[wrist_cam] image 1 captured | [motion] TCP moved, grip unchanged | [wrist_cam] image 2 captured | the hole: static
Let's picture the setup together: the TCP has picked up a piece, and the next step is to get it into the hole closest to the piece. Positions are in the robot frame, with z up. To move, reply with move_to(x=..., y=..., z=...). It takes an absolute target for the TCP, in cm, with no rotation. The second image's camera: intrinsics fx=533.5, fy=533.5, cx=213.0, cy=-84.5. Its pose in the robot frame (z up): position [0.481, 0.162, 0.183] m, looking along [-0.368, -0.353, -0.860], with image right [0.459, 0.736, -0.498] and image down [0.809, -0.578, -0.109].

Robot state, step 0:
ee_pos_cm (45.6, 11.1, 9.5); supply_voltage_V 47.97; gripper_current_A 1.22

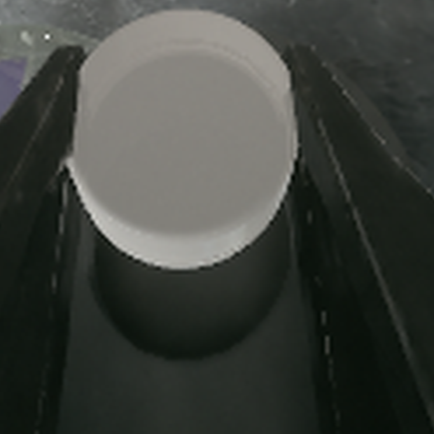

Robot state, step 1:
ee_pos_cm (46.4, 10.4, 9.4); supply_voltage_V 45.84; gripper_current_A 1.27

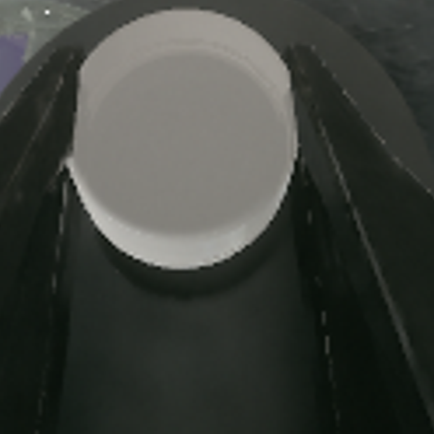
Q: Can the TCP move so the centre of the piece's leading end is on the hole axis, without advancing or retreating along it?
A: move_to(x=46.3, y=10.3, z=9.4)
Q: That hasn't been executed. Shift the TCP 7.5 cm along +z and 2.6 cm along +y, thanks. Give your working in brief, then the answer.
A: Now at (46.4, 10.4, 9.4)
Move by (0.0, 2.6, 7.5)
x: 46.4 + 0.0 = 46.4
y: 10.4 + 2.6 = 13.0
z: 9.4 + 7.5 = 16.9
Final answer: move_to(x=46.4, y=13.0, z=16.9)
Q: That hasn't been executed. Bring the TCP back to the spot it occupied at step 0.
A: move_to(x=45.6, y=11.1, z=9.5)
